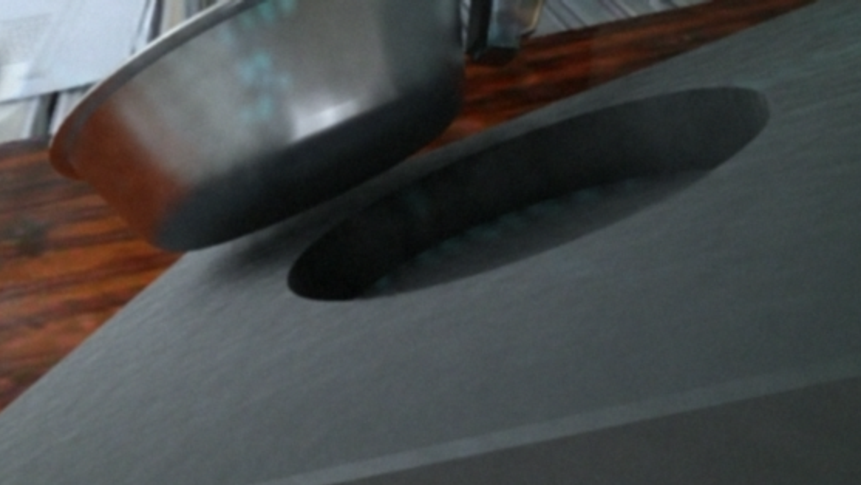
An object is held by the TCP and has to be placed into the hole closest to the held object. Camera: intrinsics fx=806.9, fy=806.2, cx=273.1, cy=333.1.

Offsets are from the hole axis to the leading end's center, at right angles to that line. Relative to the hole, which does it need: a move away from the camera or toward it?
toward
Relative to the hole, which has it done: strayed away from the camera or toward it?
away
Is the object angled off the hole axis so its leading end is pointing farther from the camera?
no
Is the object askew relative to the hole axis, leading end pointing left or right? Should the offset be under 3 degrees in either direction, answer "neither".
neither
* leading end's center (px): x=312, y=192
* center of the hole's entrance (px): x=502, y=188
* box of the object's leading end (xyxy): [165, 115, 462, 259]
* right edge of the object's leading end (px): x=462, y=120
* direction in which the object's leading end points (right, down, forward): [0.41, 0.91, 0.02]
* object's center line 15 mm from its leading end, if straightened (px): x=276, y=109
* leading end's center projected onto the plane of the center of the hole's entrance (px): x=329, y=232
